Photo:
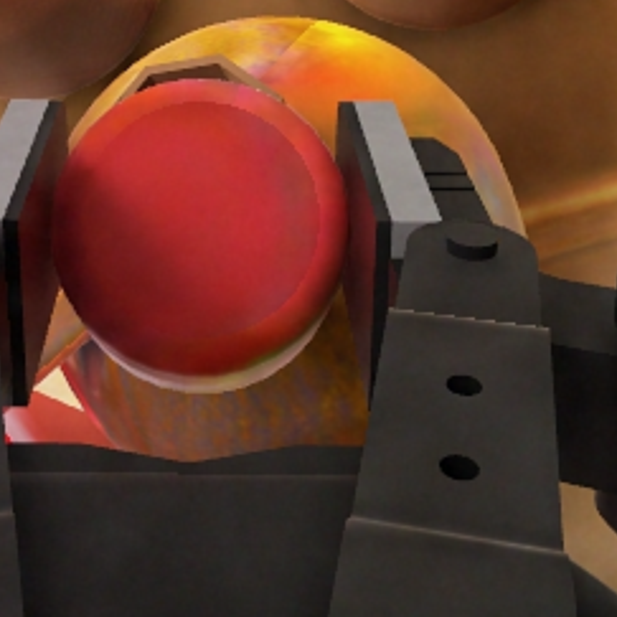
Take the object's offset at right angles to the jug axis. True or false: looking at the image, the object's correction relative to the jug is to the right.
False
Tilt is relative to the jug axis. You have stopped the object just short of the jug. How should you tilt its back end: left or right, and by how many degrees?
Left, 13°
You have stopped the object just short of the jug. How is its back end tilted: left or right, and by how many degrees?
Right, 13°
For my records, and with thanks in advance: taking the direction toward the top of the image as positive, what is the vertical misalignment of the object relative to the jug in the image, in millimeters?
-16.6 mm
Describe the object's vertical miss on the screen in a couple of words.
Too far down
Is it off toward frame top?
No
